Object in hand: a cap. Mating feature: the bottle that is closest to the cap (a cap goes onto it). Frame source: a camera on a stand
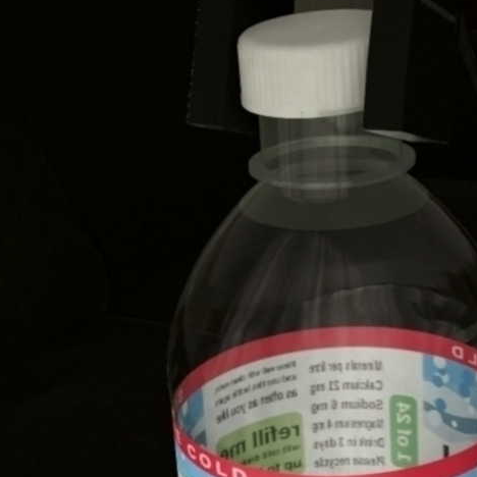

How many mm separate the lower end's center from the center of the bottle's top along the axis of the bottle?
10 mm
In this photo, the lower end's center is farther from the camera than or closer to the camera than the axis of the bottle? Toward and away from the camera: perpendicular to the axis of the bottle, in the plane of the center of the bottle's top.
farther
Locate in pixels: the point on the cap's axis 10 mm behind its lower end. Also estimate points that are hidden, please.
(318, 34)
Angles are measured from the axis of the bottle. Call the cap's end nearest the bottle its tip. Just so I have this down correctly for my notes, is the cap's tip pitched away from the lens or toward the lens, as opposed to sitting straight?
Away
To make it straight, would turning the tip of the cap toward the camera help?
Yes
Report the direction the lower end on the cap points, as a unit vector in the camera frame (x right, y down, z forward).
[0.12, 0.89, 0.44]
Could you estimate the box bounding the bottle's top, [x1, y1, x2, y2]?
[249, 132, 415, 181]
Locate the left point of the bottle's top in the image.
(248, 161)
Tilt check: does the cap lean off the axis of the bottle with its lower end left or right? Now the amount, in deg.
1° right
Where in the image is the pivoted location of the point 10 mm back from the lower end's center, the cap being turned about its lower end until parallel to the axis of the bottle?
(319, 34)
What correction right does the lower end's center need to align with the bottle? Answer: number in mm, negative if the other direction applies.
+1
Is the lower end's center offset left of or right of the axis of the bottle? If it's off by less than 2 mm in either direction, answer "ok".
ok
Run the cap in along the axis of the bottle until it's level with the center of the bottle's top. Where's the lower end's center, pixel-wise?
(325, 152)
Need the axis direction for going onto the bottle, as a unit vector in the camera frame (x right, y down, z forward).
[0.09, 0.90, 0.42]
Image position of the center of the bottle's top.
(331, 156)
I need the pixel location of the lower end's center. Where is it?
(322, 93)
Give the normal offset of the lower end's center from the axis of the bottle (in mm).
3
